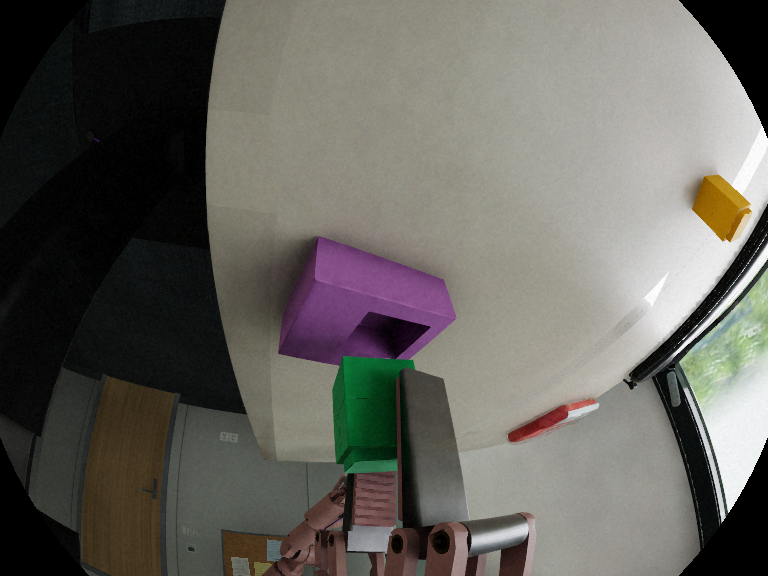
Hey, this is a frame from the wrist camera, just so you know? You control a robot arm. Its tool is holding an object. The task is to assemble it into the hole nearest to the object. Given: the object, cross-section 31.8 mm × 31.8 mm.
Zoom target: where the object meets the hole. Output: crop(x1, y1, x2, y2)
crop(280, 210, 540, 470)
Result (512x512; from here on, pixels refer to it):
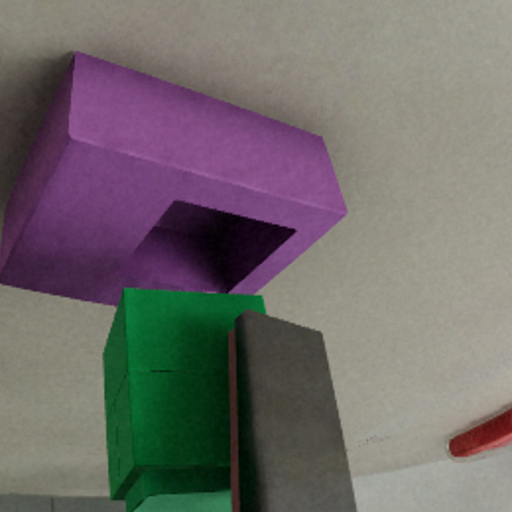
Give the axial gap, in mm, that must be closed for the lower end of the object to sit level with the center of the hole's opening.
17 mm
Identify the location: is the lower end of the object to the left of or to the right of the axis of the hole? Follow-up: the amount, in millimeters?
8 mm left
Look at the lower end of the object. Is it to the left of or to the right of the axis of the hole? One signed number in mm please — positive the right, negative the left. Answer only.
-8
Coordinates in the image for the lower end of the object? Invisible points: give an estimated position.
(178, 327)
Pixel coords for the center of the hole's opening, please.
(204, 253)
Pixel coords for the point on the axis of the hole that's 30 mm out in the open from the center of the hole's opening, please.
(219, 367)
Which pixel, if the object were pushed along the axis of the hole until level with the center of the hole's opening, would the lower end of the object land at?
(172, 267)
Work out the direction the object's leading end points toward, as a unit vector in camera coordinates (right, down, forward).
[-0.13, -0.68, 0.72]
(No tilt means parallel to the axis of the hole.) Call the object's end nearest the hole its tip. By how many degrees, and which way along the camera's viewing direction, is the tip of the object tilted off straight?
4.2° away from the camera
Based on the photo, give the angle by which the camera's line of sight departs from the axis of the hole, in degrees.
58.3
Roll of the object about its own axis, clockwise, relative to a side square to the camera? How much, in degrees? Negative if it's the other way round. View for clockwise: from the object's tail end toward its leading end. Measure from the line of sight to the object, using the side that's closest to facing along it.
+17.3
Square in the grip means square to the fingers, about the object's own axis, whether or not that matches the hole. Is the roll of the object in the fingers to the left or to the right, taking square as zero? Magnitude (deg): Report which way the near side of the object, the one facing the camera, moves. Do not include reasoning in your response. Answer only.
13.6° left
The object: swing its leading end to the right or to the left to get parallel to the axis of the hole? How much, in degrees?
1.0° right
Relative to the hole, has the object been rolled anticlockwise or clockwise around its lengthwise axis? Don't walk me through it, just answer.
Anticlockwise
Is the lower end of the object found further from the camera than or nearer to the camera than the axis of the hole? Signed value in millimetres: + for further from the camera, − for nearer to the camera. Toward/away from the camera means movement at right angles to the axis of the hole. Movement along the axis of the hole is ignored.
+5
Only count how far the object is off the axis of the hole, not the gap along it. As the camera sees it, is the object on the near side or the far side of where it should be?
the far side
